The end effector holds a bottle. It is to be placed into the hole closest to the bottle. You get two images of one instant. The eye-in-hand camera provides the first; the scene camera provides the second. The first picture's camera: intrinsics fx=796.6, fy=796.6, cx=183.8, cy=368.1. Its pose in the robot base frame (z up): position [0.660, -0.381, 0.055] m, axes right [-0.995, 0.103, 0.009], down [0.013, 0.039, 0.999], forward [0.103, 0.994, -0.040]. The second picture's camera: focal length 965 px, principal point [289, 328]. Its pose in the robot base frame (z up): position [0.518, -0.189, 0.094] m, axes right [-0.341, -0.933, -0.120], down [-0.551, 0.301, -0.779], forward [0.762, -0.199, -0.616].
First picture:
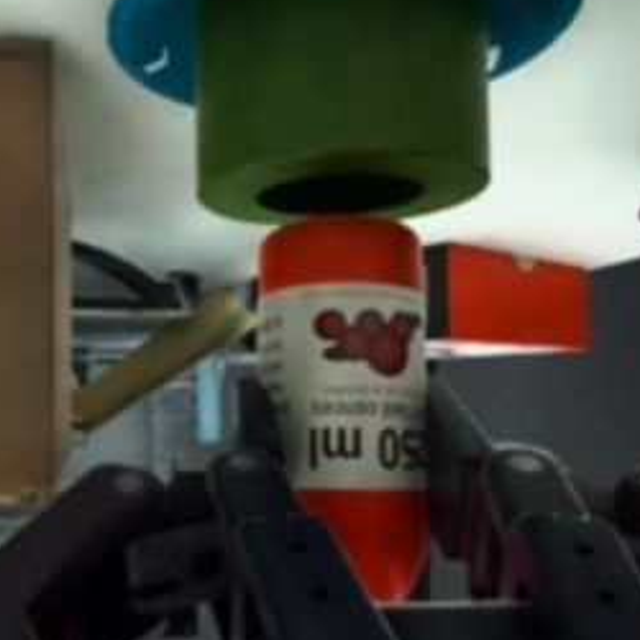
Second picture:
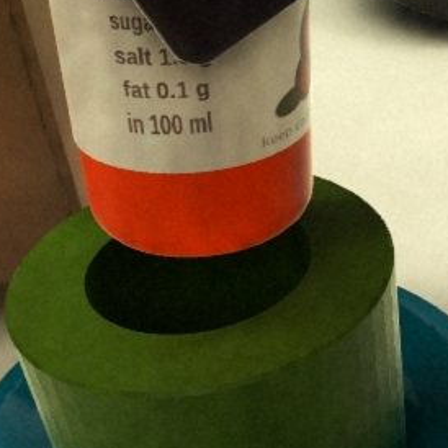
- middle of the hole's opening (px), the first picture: [338, 196]
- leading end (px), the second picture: [202, 209]
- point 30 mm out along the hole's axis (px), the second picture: [159, 82]
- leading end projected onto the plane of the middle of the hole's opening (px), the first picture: [337, 193]
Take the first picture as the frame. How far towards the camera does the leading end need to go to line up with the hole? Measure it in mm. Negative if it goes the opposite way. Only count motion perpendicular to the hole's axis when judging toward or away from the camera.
-2.5
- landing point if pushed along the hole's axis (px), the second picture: [212, 256]
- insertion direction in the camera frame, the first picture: [-0.01, -1.00, 0.04]
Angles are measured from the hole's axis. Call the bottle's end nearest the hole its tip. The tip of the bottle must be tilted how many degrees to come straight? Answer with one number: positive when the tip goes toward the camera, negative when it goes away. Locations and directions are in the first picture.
+6°
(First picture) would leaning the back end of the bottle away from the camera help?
yes
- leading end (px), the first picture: [338, 234]
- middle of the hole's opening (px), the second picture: [197, 262]
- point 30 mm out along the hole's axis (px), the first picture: [341, 336]
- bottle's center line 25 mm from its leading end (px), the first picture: [339, 351]
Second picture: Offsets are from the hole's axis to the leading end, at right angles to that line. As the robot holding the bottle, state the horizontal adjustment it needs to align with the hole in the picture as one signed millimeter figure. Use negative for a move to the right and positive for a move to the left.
+2.4 mm
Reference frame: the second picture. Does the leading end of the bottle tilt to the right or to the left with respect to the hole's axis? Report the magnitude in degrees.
5° left
